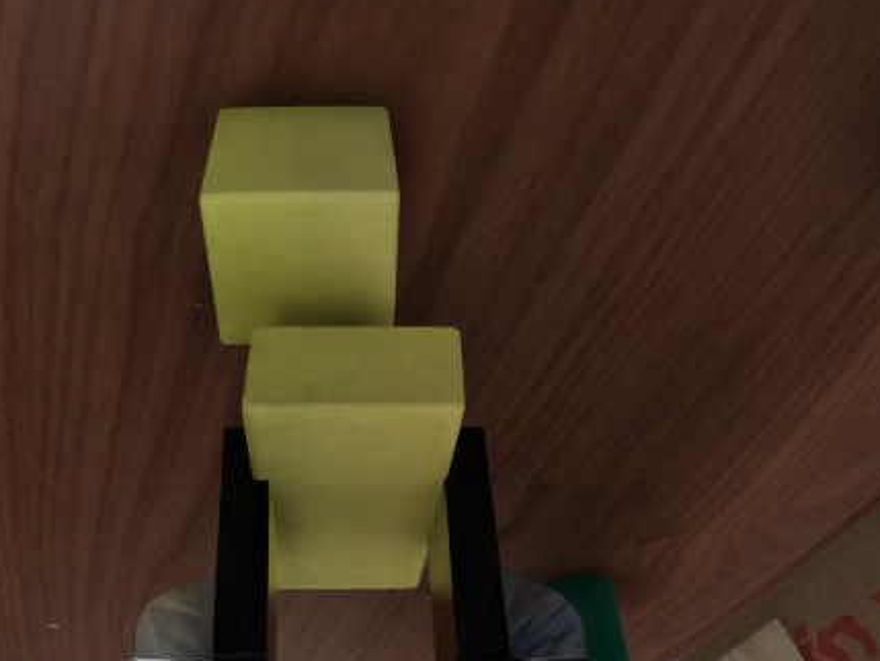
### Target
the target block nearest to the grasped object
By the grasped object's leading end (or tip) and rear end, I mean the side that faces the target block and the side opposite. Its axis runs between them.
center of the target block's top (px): (302, 276)
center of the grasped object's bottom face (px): (350, 441)
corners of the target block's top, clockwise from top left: (196, 196), (404, 193), (393, 346), (217, 348)
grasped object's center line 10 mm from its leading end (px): (352, 493)
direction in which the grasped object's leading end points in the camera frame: [-0.02, -0.85, 0.53]
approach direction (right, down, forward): [-0.03, -0.78, 0.63]
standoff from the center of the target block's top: 9.0 mm
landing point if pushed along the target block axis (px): (349, 402)

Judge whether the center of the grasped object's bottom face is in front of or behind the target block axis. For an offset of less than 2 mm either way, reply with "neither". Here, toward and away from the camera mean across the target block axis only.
behind

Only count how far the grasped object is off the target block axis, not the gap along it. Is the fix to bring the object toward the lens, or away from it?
Toward the lens, 28.2 mm.

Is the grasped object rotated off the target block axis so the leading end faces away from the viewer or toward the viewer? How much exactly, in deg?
7° toward

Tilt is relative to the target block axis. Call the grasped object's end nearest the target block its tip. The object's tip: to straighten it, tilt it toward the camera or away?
Away, by 7°.

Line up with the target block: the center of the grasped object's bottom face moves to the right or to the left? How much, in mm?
7.3 mm left

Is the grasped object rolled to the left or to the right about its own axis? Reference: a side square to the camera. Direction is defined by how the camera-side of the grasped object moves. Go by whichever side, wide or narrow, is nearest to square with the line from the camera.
right
